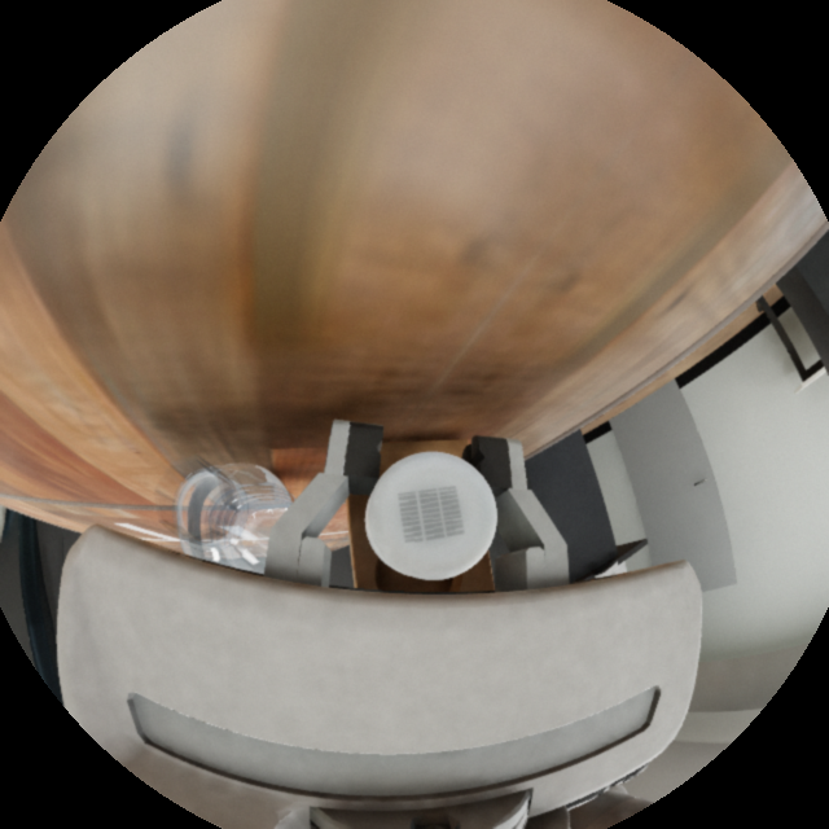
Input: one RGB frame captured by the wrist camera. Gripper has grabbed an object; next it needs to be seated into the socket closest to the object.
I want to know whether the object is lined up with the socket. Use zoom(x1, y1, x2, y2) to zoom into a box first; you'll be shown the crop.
zoom(250, 400, 540, 690)
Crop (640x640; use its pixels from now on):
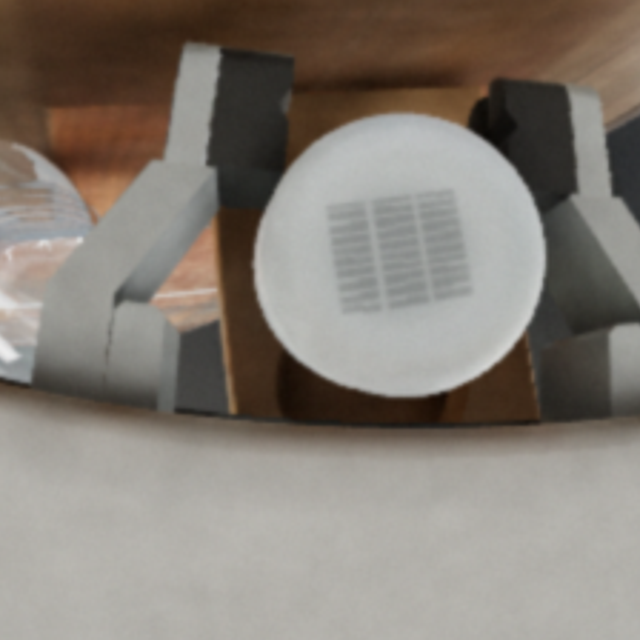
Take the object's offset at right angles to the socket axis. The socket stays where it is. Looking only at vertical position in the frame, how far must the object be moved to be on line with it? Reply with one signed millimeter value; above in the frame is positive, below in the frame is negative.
-17 mm
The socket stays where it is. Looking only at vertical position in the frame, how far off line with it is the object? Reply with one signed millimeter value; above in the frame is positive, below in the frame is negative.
+17 mm
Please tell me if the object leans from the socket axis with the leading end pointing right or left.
Right
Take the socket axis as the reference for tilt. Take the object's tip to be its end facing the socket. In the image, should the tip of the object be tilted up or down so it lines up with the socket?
down
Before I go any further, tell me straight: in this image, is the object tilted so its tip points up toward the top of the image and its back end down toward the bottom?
Yes
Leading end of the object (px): (379, 265)
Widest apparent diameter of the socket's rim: 194 px
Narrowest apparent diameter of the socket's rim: 189 px
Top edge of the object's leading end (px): (379, 145)
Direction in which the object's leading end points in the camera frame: [-0.17, 0.41, 0.90]
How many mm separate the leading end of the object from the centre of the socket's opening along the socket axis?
Can't tell exactly from nearly end-on: about 29 to 43 mm. A look from the side would help.
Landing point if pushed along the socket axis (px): (333, 289)
